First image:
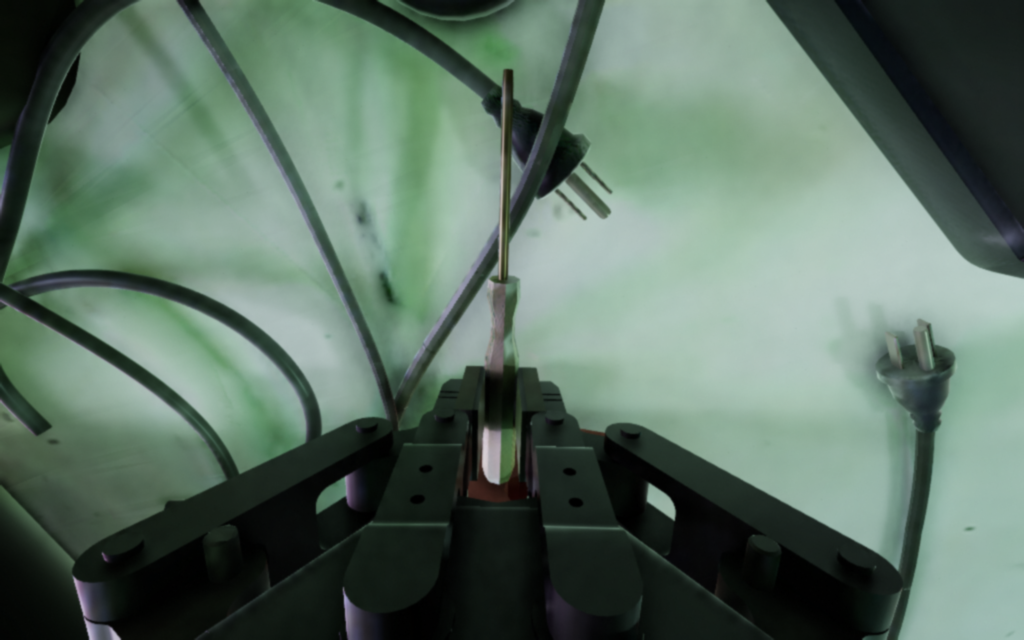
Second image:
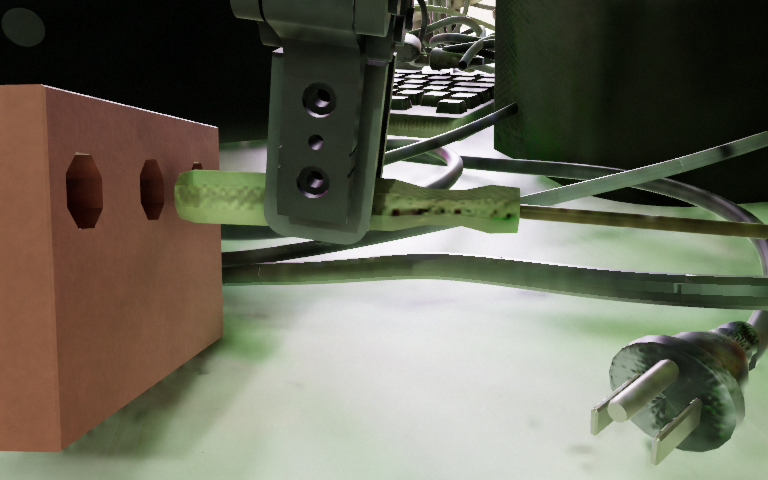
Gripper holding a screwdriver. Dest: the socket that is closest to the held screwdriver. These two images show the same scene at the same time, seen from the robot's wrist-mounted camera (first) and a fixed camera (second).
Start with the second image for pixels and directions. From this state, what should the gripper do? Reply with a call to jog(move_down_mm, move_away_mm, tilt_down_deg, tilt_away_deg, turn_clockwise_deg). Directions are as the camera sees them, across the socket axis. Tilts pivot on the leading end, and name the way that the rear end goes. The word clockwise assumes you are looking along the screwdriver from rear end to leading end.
jog(-1.5, -9.6, -2, 1, 0)
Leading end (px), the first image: (498, 474)
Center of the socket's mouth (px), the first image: (521, 488)
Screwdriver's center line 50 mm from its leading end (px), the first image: (500, 353)
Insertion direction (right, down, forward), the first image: [0.00, 0.92, 0.39]
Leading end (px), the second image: (182, 195)
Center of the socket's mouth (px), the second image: (152, 189)
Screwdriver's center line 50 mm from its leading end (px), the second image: (400, 204)
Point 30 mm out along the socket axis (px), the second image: (290, 188)
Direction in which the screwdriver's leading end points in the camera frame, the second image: [-1.00, -0.04, 0.09]
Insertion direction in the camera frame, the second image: [-1.00, 0.00, 0.08]
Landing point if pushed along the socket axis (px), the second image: (169, 195)
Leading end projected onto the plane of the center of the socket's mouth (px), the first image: (498, 480)

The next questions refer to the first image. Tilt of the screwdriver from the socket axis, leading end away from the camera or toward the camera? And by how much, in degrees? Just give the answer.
Toward, 2°

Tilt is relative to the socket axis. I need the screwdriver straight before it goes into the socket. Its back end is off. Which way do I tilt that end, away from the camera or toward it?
Toward the camera.
